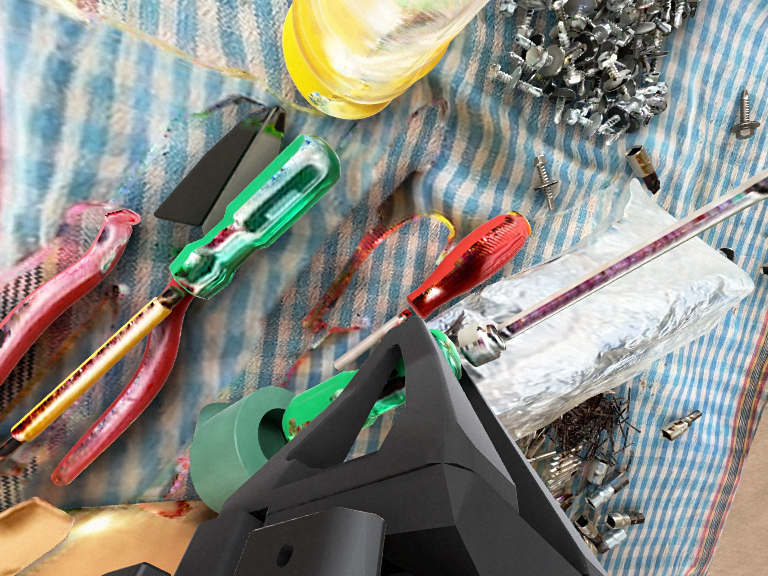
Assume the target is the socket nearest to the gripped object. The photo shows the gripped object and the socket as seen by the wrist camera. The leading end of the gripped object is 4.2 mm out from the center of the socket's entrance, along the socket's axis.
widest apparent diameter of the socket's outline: 62 px
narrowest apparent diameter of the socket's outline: 46 px
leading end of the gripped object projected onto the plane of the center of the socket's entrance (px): (291, 431)
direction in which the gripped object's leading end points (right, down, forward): [-0.75, 0.50, 0.43]
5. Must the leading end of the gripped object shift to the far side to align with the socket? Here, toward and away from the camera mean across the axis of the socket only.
no
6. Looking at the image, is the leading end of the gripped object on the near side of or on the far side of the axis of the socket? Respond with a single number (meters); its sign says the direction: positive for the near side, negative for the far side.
-0.0056
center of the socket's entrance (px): (282, 437)
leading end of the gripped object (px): (298, 428)
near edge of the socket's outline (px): (260, 448)
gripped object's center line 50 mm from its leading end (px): (387, 381)
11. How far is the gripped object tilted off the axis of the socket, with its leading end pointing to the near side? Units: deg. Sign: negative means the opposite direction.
-1.0
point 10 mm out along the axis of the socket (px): (298, 429)
